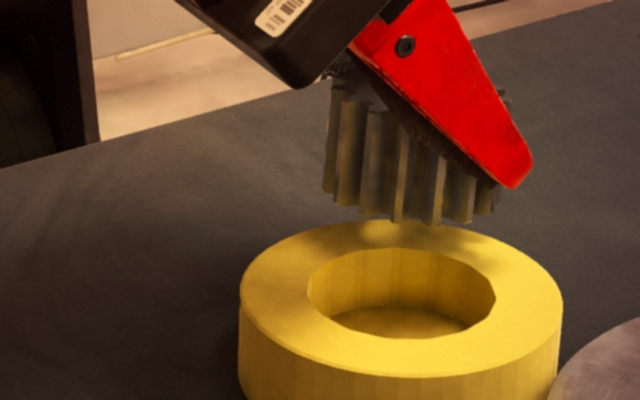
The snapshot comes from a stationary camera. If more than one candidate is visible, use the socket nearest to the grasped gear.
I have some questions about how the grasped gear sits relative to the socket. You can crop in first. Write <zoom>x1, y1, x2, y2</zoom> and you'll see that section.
<zoom>290, 60, 600, 370</zoom>
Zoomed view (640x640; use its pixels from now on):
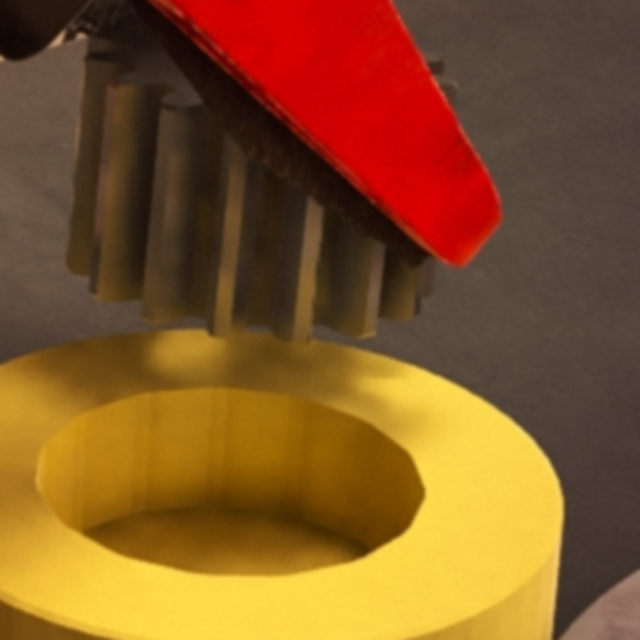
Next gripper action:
Swing the grasped gear's back end 2° left and 5° to the near side, pivoting on its leading end. Shift the grasped gear 0.7 mm left and 28.9 mm to the near side. Then guide it straight in.
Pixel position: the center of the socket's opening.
(230, 479)
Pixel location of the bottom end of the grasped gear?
(248, 275)
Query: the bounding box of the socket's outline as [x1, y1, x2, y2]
[37, 388, 425, 575]
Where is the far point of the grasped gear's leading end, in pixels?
(251, 211)
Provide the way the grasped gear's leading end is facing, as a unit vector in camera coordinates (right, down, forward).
[-0.08, 0.93, 0.36]
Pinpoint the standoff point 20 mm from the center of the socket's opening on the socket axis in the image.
(239, 317)
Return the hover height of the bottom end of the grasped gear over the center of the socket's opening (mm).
10.9
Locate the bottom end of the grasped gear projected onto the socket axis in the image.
(235, 391)
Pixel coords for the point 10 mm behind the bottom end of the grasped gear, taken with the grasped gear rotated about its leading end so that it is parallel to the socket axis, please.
(253, 196)
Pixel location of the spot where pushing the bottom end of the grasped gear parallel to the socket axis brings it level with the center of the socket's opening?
(243, 359)
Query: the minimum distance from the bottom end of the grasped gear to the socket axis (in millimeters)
28.9
